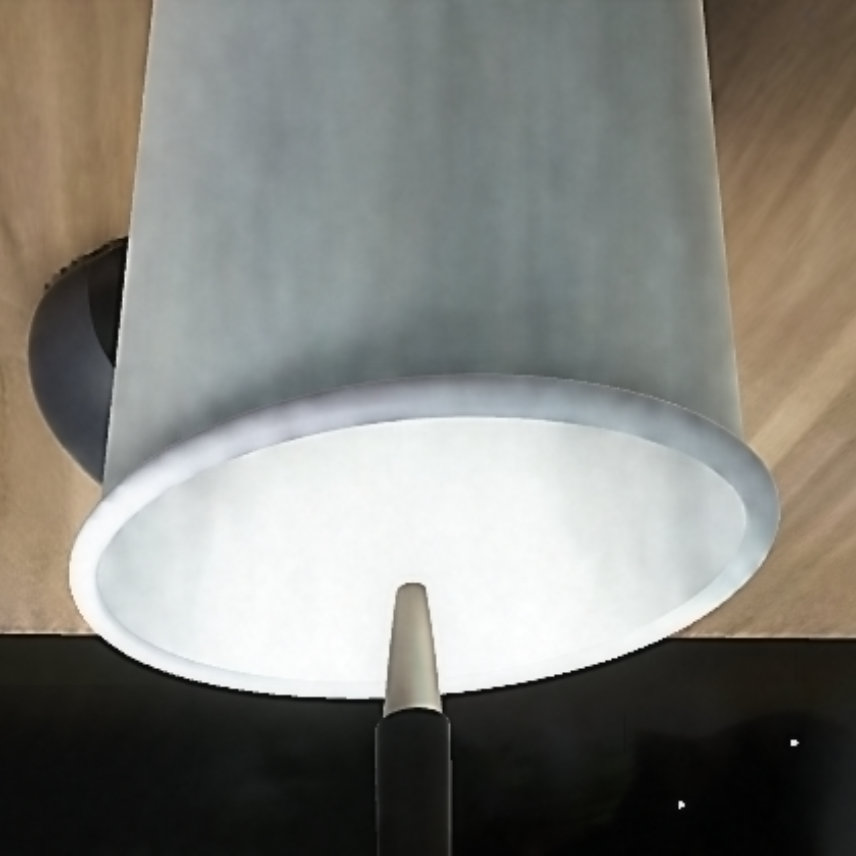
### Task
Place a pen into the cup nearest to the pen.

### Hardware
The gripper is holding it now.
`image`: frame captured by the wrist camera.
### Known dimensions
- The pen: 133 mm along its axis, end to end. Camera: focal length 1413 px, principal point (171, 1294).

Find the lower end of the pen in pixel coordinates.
(411, 591)
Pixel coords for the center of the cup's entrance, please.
(409, 587)
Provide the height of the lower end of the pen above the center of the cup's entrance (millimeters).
1.1
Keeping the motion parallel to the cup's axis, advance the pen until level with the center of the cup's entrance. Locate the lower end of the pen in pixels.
(411, 582)
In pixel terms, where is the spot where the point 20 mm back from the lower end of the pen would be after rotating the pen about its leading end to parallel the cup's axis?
(410, 749)
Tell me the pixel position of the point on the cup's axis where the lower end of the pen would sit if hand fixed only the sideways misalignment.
(409, 595)
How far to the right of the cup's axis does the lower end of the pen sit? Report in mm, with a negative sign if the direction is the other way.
0.2
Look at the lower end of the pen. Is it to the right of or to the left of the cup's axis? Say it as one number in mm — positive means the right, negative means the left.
0.2
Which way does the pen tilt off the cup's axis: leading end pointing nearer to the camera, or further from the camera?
further
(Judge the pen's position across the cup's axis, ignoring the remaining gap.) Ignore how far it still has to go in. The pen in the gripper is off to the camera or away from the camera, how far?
To the camera, 1.4 mm.
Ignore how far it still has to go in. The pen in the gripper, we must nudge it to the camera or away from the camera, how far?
Away from the camera, 1.4 mm.
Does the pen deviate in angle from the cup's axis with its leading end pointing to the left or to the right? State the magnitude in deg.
1 deg left
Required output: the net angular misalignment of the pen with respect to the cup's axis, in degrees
12
